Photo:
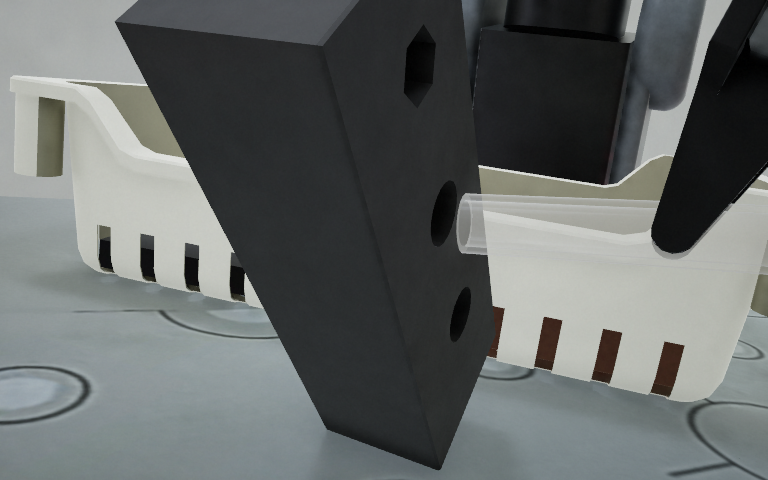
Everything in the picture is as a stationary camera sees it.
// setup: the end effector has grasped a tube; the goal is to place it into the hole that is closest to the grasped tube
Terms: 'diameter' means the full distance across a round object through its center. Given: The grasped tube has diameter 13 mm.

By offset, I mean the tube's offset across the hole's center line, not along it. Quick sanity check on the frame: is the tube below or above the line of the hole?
Below

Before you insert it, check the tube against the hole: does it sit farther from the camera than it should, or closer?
Farther

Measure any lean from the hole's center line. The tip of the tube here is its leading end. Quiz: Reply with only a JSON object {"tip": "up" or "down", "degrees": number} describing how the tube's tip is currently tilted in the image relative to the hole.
{"tip": "down", "degrees": 9}

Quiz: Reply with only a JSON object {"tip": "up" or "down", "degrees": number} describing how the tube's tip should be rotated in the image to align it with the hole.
{"tip": "up", "degrees": 9}

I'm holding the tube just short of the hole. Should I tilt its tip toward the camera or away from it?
Away from the camera.
